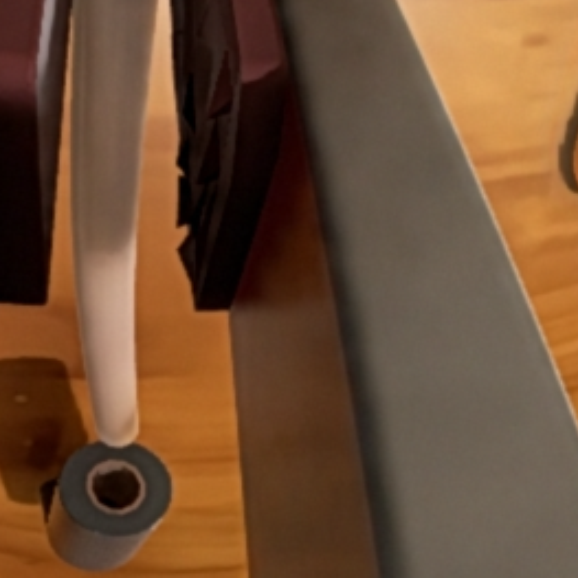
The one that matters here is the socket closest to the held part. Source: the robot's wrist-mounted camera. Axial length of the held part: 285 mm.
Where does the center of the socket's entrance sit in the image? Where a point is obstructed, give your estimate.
(116, 486)
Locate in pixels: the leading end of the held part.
(116, 428)
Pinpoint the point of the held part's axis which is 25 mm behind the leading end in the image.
(113, 389)
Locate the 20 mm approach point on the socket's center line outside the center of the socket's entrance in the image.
(126, 464)
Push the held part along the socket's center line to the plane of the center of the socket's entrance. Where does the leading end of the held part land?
(101, 467)
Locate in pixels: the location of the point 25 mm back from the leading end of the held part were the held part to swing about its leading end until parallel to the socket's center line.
(132, 386)
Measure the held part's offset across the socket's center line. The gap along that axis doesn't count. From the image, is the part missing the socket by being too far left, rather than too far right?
Yes
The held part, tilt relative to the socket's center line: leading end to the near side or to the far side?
far side
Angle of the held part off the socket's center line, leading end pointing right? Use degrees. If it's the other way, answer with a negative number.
7
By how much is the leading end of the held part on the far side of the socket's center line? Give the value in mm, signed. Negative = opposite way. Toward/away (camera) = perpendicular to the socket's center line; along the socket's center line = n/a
4
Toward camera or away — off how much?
4 mm away from the camera.
